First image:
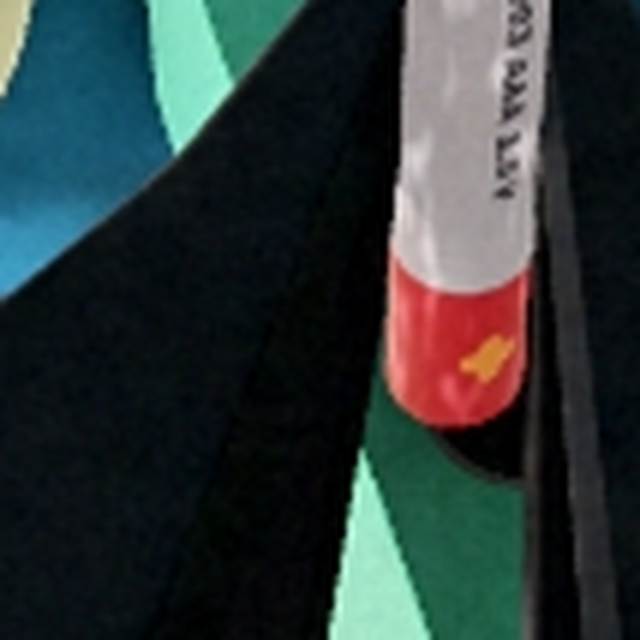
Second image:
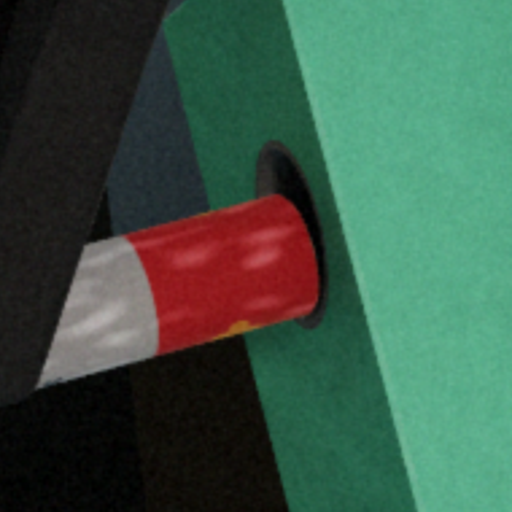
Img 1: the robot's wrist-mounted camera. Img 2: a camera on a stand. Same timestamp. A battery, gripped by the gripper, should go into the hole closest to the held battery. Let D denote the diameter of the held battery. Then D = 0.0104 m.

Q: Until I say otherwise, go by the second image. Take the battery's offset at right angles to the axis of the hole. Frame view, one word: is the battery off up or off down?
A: down

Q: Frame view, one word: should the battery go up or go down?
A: up

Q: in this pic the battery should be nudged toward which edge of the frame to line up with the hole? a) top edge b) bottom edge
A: a

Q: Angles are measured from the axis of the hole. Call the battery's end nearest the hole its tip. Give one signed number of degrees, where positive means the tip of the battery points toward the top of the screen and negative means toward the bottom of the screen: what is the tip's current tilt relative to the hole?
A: 3

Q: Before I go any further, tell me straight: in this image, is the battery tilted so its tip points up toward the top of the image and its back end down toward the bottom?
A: Yes

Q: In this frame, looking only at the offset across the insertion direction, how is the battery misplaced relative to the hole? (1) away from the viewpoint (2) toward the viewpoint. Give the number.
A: 2
